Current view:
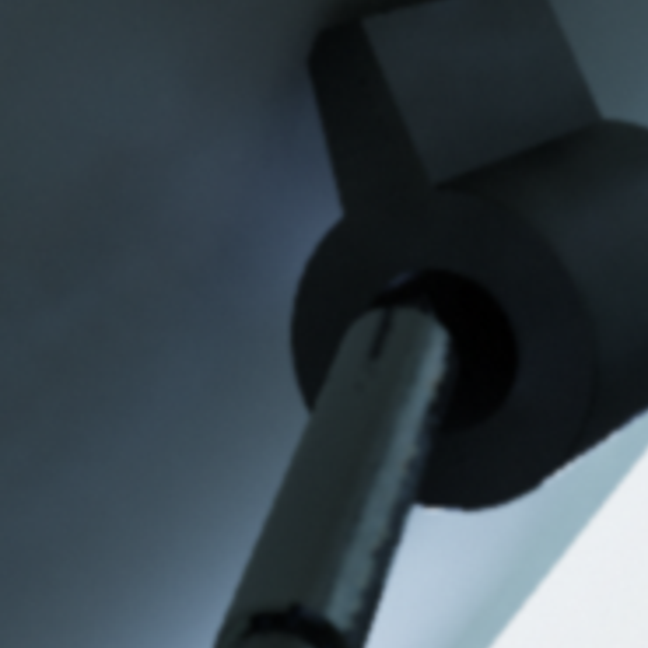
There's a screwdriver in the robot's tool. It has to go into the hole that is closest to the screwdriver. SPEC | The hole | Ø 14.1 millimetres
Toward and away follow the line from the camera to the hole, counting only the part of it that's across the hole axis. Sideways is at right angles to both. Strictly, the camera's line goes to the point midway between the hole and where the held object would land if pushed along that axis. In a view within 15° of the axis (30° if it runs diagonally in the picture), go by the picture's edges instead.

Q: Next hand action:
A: Tilt the screwdriver's rear end 18 degrees toward the top of the picture and 7 degrees further from the camera, pivoting on its leading end. Shift the screwdriver 4 mm toward the bottom of the picture and 2 mm further from the camera. Then push it straight in.
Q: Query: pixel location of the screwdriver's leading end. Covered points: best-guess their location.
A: (422, 300)
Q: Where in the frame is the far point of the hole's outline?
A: (371, 384)
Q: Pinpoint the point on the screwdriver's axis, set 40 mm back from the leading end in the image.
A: (336, 537)
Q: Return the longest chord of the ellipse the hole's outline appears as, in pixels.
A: 168 px
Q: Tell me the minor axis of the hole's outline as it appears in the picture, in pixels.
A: 150 px
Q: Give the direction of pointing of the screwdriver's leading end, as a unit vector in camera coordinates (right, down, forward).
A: [0.17, -0.39, 0.90]
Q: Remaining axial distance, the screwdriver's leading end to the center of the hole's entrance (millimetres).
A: 3 mm
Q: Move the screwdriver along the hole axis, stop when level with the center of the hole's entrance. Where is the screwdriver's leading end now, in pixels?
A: (438, 292)
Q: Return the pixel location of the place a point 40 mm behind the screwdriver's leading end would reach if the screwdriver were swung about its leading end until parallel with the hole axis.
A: (195, 408)
